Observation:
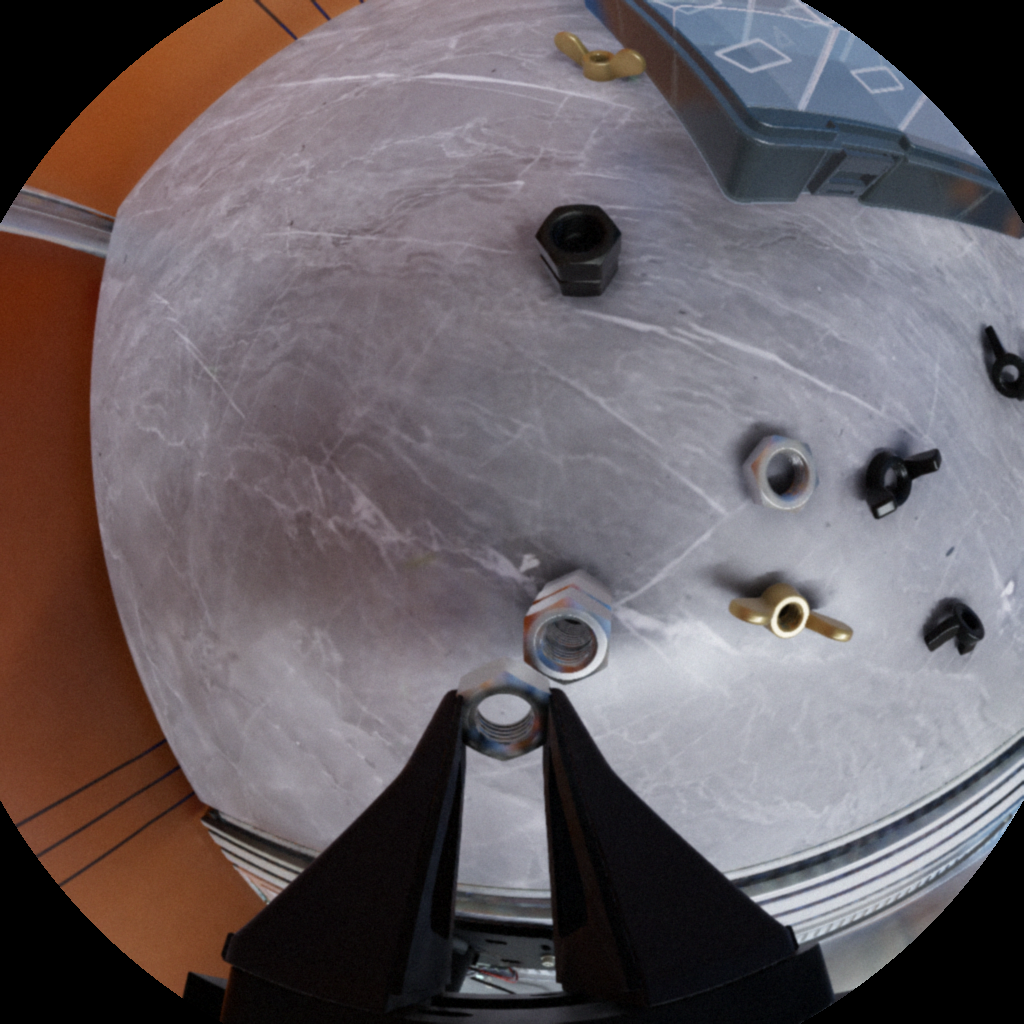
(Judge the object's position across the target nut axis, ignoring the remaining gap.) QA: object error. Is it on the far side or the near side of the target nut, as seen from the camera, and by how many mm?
Far side, 17.6 mm
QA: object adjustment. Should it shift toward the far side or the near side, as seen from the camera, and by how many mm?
Near side, 17.6 mm
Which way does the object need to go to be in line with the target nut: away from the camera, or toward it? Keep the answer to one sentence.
It needs to go toward the camera.
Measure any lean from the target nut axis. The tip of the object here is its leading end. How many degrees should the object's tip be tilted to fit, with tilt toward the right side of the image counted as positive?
13°
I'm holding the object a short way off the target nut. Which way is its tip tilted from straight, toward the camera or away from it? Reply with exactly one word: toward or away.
away
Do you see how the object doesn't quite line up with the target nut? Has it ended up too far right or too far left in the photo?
It's ended up too far left.
